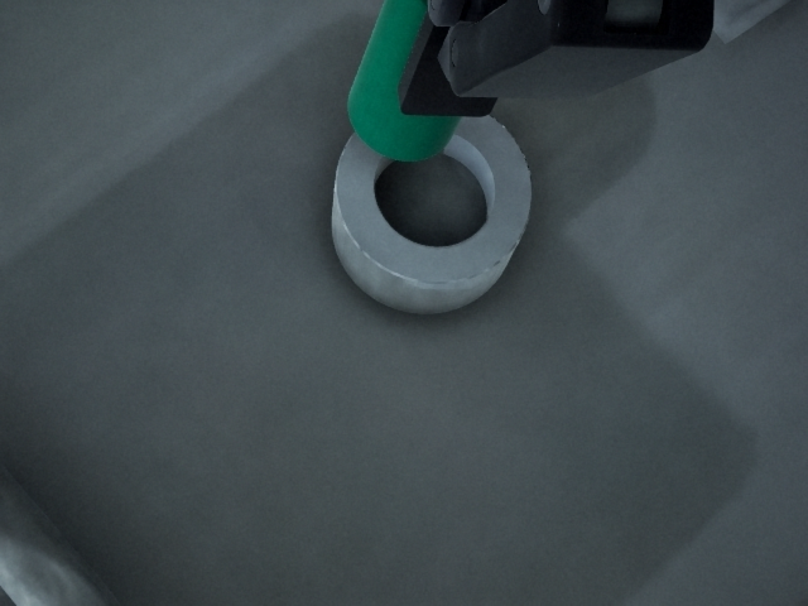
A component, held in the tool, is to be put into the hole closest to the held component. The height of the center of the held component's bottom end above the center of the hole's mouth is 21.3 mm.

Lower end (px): (401, 113)
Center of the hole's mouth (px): (434, 187)
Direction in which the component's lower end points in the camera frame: [-0.22, 0.41, 0.88]
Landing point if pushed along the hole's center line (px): (395, 144)
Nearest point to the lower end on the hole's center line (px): (443, 159)
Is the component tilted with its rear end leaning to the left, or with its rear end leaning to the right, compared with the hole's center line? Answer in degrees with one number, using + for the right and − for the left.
6
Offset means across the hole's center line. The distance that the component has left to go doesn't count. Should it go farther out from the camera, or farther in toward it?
Farther in toward the camera, 9.6 mm.
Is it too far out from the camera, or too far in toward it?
Too far out from the camera, 9.6 mm.
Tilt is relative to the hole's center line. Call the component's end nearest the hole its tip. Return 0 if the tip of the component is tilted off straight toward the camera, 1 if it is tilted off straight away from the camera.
0
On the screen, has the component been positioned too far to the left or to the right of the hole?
It has been positioned too far to the left.
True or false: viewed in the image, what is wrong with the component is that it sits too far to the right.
False
